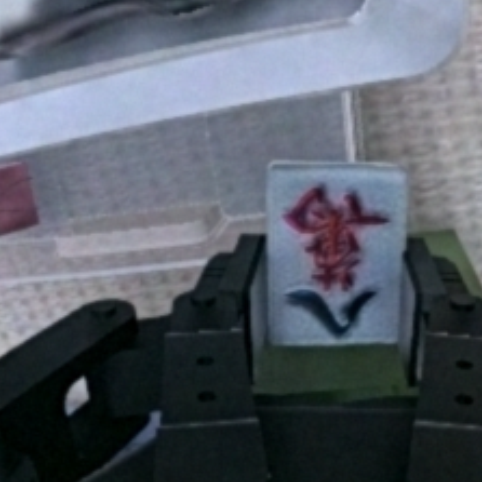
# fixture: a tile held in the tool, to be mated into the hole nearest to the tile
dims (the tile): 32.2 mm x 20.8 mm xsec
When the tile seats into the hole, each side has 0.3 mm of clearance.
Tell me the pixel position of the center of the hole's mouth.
(340, 411)

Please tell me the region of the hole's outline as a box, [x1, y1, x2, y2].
[277, 384, 405, 440]

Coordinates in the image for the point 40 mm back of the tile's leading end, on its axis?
(334, 172)

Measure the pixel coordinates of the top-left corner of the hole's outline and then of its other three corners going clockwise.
(282, 393), (398, 384), (405, 430), (277, 440)

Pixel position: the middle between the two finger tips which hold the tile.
(331, 280)

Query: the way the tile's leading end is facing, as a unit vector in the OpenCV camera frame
[-0.03, 0.98, 0.19]

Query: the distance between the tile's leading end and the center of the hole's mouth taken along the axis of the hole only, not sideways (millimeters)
24.1 mm

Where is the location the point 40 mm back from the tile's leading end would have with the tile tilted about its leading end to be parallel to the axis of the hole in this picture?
(313, 178)

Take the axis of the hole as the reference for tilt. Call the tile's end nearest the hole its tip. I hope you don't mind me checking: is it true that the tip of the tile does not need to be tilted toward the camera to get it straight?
Yes

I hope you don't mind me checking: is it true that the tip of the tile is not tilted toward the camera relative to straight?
No

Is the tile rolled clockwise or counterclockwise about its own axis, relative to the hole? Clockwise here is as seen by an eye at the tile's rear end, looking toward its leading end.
Counterclockwise

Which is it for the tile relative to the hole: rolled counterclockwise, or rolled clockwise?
Counterclockwise

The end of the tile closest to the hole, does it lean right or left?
It leans left.

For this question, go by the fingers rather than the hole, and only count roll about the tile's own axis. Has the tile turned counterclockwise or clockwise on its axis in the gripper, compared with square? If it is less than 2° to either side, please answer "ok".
Counterclockwise

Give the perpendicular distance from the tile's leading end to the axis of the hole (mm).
0.2 mm
